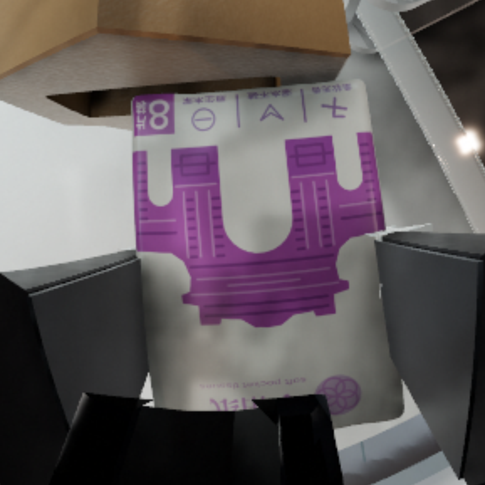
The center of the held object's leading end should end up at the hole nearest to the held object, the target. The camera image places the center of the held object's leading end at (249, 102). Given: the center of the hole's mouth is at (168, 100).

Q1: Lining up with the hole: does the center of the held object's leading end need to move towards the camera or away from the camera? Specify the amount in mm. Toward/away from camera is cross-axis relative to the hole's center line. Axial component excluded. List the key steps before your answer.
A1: Leading end at (249, 102), hole at (168, 100)
Gap along the axis ≈ 1.5 mm
Pushed straight in, it lands at (248, 96)
Its miss has a component of 0.9 px away from the camera
Scale that way ≈ 0.92 px/mm
Offset = 0.9 / 0.92 = 1.0 mm
=> 1.0 mm towards

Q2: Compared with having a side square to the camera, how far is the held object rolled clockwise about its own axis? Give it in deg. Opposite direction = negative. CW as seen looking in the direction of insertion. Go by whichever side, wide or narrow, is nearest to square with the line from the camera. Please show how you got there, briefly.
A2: Across its leading end, its midline runs from (145, 111) to (354, 93)
Square to the camera, that would run from (144, 110) to (354, 94)
So it's rolled about 1° counterclockwise
=> -1

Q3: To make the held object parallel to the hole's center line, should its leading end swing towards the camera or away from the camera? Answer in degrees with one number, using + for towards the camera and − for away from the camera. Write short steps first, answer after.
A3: If it were straight, the held object would be seen about 78° from end-on
It's seen about 73° from end-on
Its back end leans 78 - 73 = 5° towards the camera, so its leading end points away from the camera
=> 5
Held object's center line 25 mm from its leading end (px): (258, 206)
